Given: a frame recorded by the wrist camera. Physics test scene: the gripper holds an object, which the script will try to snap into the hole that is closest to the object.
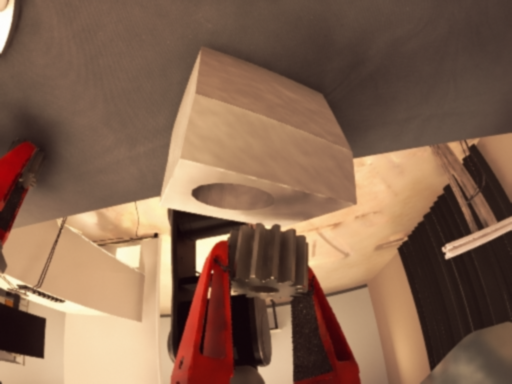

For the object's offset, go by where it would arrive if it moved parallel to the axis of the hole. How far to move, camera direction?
8.1 mm toward the camera.
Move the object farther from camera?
No
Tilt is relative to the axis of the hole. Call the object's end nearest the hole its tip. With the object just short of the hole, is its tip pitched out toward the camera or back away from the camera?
Back away from the camera
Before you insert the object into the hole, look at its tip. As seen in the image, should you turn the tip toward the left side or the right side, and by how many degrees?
The left side, 3 degrees
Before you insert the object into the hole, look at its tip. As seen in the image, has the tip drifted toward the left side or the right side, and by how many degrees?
The right side, 3 degrees
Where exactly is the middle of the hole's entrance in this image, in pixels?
x=233, y=198
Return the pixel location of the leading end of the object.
x=267, y=242
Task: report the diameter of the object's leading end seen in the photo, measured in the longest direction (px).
81
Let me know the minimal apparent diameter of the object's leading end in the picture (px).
35
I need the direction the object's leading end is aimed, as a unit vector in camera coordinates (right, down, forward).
[0.10, -0.80, 0.59]
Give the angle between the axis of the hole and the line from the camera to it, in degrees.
72
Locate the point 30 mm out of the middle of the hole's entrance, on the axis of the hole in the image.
x=227, y=258
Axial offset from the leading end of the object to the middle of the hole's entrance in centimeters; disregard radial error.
1.99 cm
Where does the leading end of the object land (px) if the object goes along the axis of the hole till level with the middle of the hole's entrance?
x=269, y=206
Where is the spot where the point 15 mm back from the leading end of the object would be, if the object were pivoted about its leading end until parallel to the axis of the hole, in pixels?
x=266, y=271
